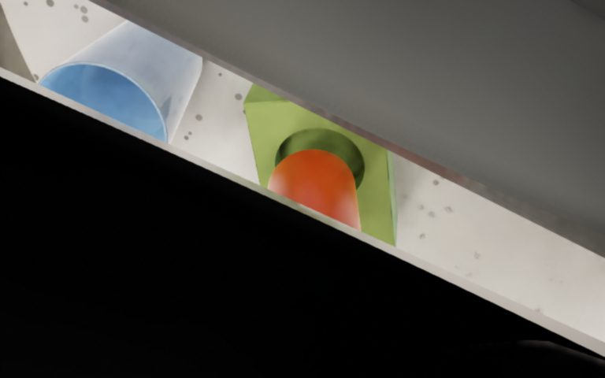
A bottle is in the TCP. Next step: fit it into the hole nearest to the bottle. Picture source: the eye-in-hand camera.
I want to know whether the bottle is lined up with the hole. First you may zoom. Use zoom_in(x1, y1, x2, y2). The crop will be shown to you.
zoom_in(250, 90, 430, 270)
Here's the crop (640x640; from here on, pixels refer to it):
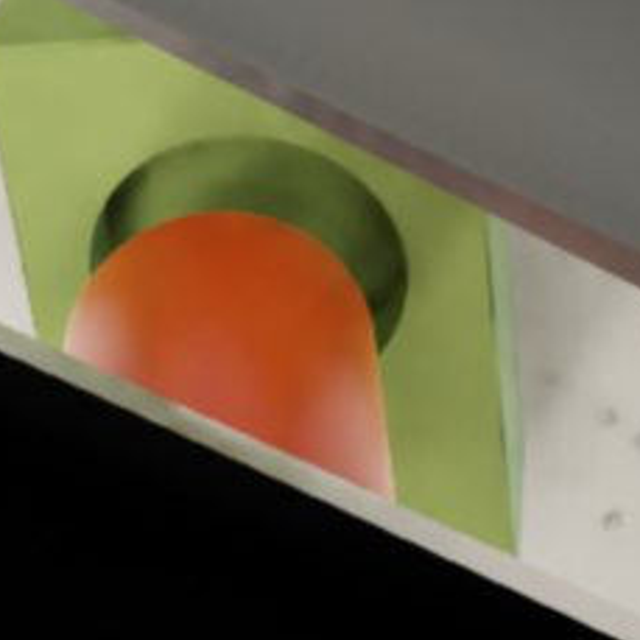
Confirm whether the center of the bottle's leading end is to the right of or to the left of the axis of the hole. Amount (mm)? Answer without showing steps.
left, 1.1 mm
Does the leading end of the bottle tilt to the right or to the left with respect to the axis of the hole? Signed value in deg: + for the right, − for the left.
-9
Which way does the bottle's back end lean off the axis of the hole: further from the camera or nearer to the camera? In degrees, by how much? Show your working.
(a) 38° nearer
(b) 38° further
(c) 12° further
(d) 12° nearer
Leading end at (219, 351)
10 mm back along its center line: (224, 388)
If it were straight, that would be at (207, 402)
The difference has a component of 15.4 px nearer to the camera
At about 7.66 px/mm, that's 15.4 / 7.66 = 2.0 mm
Its back end leans asin(2.0 / 10) = 12° that way, so its leading end points further from the camera
Answer: d
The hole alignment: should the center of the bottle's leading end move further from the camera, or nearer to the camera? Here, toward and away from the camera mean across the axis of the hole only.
nearer
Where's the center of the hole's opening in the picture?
(247, 274)
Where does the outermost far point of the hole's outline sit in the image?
(217, 402)
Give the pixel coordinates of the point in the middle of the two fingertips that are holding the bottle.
(240, 559)
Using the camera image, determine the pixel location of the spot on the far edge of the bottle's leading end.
(192, 487)
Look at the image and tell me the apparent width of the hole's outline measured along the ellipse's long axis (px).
320 px
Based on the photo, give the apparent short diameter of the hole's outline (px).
266 px
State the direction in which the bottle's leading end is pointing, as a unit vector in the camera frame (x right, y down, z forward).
[-0.04, -0.40, 0.91]
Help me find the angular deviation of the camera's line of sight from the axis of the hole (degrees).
32°
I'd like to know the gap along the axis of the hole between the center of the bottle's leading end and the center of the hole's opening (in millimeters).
7.6 mm
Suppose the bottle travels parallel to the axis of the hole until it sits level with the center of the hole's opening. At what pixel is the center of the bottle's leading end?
(228, 314)
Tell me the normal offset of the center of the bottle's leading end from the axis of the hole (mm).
5.8 mm
